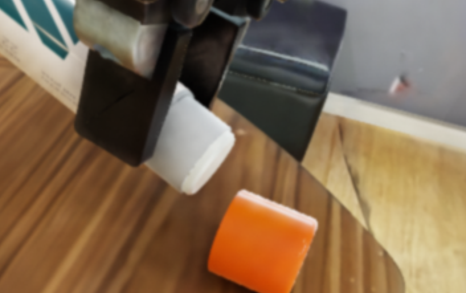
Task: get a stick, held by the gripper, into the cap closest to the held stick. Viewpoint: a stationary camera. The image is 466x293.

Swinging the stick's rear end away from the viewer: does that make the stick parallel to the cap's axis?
Yes
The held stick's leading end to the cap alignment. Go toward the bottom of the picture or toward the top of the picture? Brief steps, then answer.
Leading end at (214, 167), cap at (226, 230)
Gap along the axis ≈ 9.8 mm
Pushed straight in, it lands at (243, 179)
Its miss has a component of 53.8 px toward the top of the picture
Scale that way ≈ 3.29 px/mm
Offset = 53.8 / 3.29 = 16.4 mm
So: Down
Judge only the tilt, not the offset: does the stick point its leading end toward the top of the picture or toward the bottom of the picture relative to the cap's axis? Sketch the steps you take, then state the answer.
Leading end at (214, 167)
50 mm back along its center line: (85, 65)
If it were straight, that would be at (73, 111)
The difference has a component of 45.2 px toward the top of the picture
At about 3.23 px/mm, that's 45.2 / 3.23 = 14.0 mm
Its rear end leans asin(14.0 / 50) = 16° that way, so its leading end points toward the bottom of the picture
So: Down
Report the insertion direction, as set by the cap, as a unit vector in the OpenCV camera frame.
[0.91, 0.38, -0.18]
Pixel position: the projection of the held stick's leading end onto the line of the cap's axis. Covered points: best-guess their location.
(198, 218)
